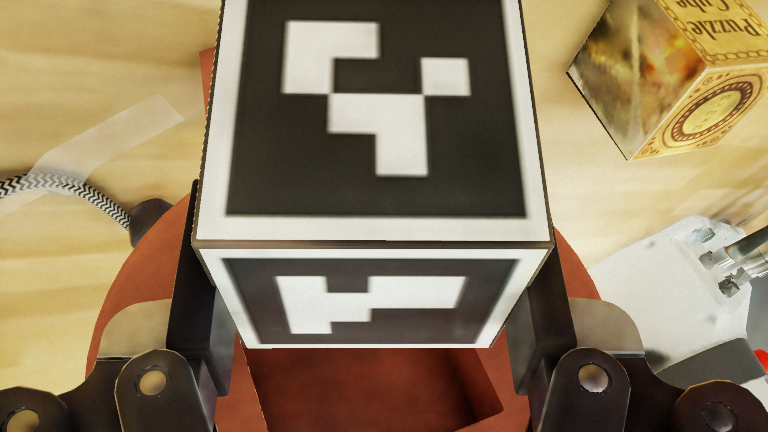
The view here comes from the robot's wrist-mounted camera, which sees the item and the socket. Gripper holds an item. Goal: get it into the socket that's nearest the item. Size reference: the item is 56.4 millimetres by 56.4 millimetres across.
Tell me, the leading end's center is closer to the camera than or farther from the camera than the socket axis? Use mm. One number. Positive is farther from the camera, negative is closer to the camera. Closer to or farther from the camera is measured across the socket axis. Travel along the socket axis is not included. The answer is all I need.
+17.4

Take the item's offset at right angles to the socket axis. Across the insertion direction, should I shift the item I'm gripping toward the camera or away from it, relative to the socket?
I should shift it toward the camera.

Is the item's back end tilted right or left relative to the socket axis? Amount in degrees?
left, 1 degree

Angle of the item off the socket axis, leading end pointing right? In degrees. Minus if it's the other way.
+1

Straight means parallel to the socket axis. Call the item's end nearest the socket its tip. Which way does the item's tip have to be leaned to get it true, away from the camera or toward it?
Toward

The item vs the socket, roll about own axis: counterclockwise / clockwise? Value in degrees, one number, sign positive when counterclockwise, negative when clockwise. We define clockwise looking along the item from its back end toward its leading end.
-21
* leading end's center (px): (368, 236)
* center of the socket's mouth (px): (359, 348)
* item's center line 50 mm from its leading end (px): (372, 117)
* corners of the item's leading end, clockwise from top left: (260, 138), (474, 140), (492, 349), (243, 349)
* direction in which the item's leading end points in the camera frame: [-0.04, 0.45, 0.89]
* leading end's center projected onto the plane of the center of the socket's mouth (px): (364, 289)
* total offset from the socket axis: 17.4 mm
